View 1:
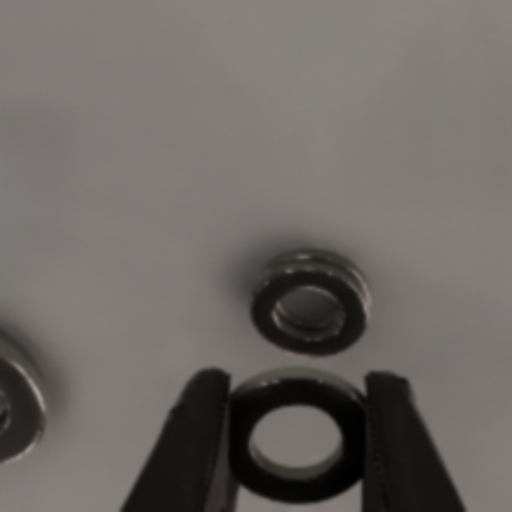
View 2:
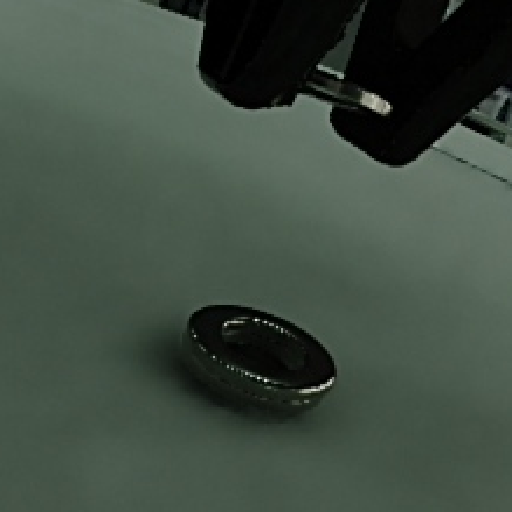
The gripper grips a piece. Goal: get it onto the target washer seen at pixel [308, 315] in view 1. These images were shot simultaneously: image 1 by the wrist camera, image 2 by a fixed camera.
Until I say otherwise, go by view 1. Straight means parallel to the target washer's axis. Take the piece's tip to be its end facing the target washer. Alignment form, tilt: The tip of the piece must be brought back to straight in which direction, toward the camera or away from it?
The tip must be brought back 8.3° toward the camera.

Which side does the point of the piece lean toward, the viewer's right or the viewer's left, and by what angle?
The viewer's left, 3.9°

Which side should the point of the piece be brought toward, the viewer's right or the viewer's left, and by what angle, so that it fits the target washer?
The viewer's right, 3.9°

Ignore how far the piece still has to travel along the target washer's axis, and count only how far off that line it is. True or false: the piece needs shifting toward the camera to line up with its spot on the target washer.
False

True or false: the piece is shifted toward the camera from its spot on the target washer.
True
